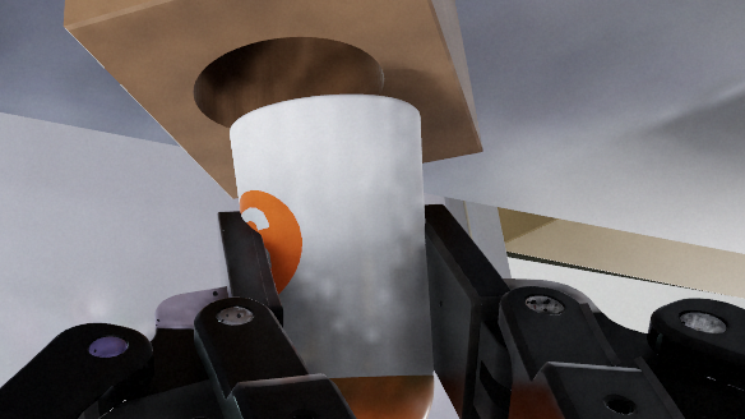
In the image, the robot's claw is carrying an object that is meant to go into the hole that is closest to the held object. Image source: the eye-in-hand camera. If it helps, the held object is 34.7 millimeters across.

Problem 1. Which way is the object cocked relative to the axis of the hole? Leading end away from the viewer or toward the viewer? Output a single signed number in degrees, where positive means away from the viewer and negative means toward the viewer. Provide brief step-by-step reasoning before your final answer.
If it were straight, the object would be seen about 61° from end-on
It's seen about 74° from end-on
Its rear end leans 74 - 61 = 13° away from the viewer, so its leading end points toward the viewer
So: -13

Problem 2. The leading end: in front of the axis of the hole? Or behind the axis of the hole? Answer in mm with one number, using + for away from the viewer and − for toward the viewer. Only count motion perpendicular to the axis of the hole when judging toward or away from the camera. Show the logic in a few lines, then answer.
Leading end at (322, 123), hole at (287, 90)
Gap along the axis ≈ 7.8 mm
Pushed straight in, it lands at (319, 87)
Its miss has a component of 0.4 px toward the viewer
Scale that way ≈ 2.68 px/mm
Offset = 0.4 / 2.68 = 0.1 mm
So: -0.1
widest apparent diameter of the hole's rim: 191 px
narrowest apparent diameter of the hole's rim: 97 px
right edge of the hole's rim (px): (384, 81)
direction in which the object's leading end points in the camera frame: [-0.03, -0.96, 0.27]
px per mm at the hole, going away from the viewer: 2.7
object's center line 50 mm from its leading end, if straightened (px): (349, 395)
